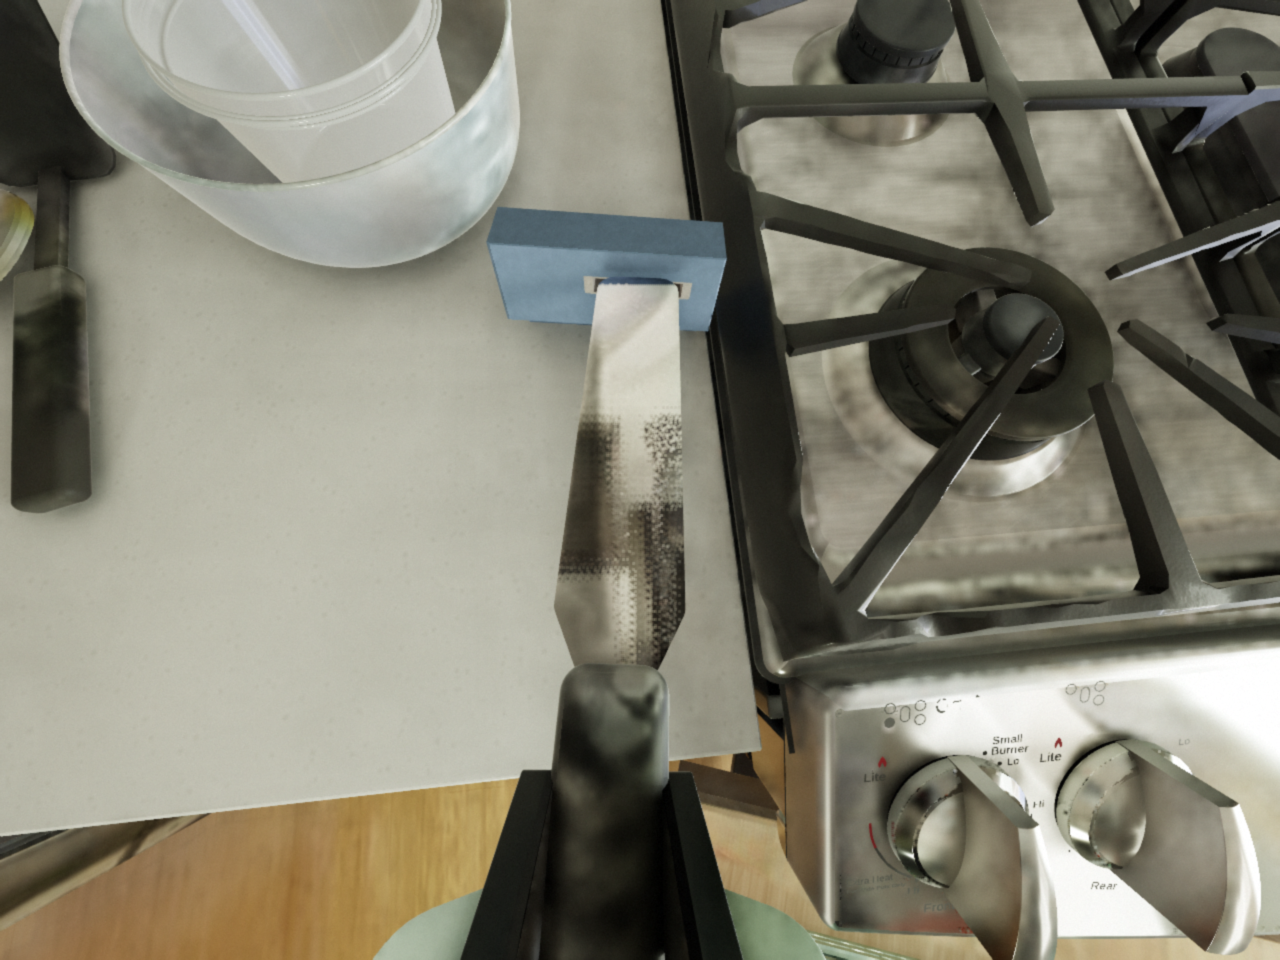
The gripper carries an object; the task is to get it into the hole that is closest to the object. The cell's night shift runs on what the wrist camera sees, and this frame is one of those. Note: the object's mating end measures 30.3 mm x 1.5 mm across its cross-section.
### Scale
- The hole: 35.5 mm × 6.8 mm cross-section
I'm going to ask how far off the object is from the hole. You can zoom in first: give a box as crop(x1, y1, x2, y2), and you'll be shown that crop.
crop(420, 260, 800, 640)
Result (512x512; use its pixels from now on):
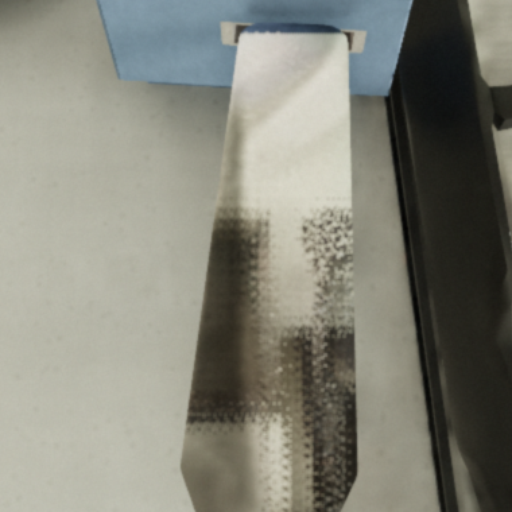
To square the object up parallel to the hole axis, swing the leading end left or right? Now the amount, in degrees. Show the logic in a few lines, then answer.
Leading end at [294, 25]
50 mm back along its center line: [286, 164]
If it were straight, that would be at [288, 162]
The difference has a component of 1.7 px left
At about 4.14 px/mm, that's 1.7 / 4.14 = 0.4 mm
Its rear end leans asin(0.4 / 50) = 0° that way
So: 0 degrees
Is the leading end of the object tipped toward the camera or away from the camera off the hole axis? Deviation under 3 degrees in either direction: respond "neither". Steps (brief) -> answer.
If it were straight, the object would be seen about 37° from end-on
It's seen about 38° from end-on
Its rear end leans 38 - 37 = 1° away from the camera, so its leading end points toward the camera
So: neither
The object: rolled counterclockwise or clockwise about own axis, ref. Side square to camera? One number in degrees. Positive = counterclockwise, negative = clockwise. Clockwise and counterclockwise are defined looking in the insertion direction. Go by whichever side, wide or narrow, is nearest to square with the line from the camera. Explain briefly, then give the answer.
Across its leading end, its midline runs from [251, 23] to [337, 27]
Square to the camera, that would run from [251, 22] to [337, 28]
So it's rolled about 2° counterclockwise
So: 2
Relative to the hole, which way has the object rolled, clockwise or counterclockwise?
counterclockwise
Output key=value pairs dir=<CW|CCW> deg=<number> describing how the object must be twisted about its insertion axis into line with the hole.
dir=CW deg=2
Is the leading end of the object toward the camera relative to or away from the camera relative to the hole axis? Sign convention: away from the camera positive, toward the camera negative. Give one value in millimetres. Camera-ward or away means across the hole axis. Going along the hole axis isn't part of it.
-7.5
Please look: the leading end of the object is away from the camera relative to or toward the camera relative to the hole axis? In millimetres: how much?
toward, 7.5 mm
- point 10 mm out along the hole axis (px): [292, 61]
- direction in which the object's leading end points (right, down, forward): [0.04, -0.89, 0.45]
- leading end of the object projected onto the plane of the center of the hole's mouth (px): [294, 15]
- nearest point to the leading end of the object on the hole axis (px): [292, 47]
